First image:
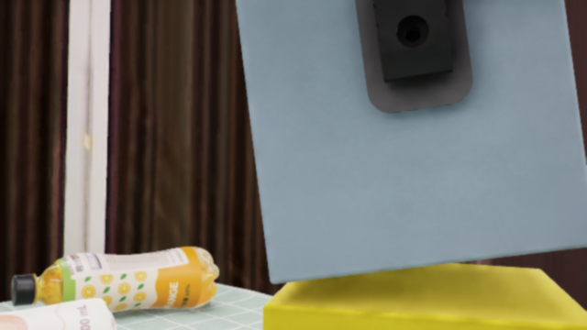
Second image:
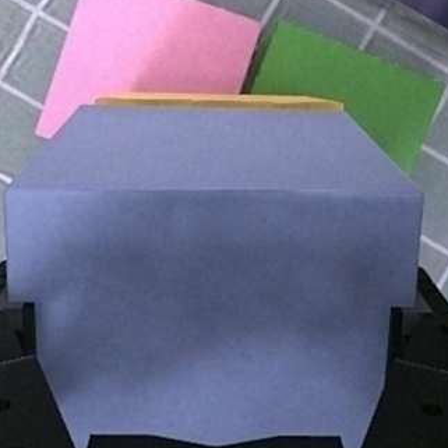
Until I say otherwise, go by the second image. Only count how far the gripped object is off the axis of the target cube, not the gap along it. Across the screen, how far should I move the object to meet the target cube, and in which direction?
1.7 mm to the right
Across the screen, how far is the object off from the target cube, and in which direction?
1.7 mm to the left
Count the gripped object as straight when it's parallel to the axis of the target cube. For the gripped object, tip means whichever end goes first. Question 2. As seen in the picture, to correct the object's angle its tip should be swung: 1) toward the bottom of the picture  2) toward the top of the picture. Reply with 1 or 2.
1
